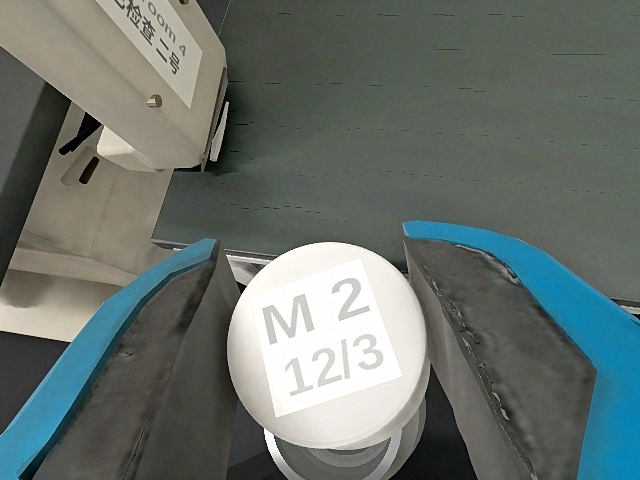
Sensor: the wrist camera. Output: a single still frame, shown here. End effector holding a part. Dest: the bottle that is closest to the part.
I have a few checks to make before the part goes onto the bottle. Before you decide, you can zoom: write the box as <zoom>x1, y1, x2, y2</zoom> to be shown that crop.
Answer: <zoom>140, 120, 500, 480</zoom>
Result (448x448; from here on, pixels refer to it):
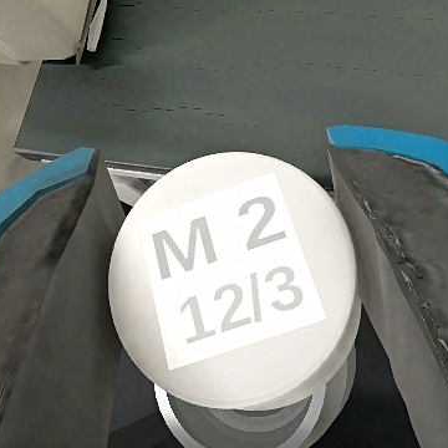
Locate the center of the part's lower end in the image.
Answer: (254, 294)
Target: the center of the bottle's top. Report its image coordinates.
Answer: (237, 370)
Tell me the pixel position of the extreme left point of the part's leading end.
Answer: (157, 296)
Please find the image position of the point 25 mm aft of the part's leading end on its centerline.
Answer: (227, 268)
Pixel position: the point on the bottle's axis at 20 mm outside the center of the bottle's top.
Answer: (216, 382)
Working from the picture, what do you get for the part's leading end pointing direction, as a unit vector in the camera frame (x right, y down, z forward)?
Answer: [0.22, 0.42, 0.88]
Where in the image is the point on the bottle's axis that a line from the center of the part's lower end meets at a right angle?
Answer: (233, 372)
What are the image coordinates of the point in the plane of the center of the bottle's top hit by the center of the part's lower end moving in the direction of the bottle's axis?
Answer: (256, 295)
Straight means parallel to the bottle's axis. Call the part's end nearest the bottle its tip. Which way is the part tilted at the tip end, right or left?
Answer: Right
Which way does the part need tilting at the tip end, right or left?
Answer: Left
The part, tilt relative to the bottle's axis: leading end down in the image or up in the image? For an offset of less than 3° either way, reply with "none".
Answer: down
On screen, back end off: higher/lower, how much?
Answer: Higher, 7°
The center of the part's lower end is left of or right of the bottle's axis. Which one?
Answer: right
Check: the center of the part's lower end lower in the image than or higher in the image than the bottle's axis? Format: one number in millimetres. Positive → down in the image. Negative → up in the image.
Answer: -14.5
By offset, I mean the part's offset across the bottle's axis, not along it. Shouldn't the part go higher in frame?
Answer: No
